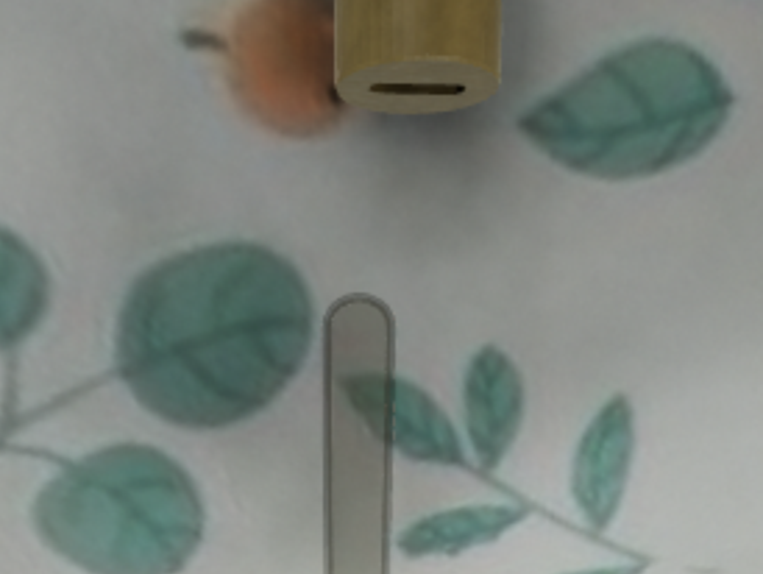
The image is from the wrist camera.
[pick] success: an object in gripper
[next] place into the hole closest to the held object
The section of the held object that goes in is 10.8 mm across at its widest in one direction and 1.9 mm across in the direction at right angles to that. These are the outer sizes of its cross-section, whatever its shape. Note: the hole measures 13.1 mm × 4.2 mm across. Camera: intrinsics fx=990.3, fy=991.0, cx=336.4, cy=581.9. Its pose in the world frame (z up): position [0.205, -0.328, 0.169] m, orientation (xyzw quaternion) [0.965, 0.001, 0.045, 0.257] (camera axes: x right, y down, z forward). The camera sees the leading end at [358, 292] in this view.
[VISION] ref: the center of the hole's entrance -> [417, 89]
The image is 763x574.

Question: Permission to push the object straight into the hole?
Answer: Not yet. Swing the object's tail end 5 deg toward the camera, pivoting on its leading end. Turn it 12 deg clockwise, as seen from its tail end. Move the object 8.1 mm right and 2.0 mm toward the camera. Then guide it straight in.
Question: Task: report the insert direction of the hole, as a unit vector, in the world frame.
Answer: [0.00, 0.94, -0.35]
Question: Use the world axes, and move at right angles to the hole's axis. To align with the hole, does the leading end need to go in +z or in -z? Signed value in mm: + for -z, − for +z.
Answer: -2.9
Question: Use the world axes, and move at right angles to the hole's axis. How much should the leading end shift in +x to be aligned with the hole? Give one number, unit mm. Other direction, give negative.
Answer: 7.8
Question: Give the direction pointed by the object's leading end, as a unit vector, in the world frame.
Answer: [0.00, 0.96, -0.27]
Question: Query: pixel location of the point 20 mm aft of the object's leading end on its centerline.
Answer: [358, 433]
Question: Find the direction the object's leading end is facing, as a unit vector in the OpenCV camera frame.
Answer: [0.00, -0.97, -0.24]
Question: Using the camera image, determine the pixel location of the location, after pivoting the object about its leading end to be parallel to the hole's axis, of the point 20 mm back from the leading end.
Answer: [359, 434]
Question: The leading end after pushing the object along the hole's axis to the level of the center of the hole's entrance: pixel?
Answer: [358, 95]
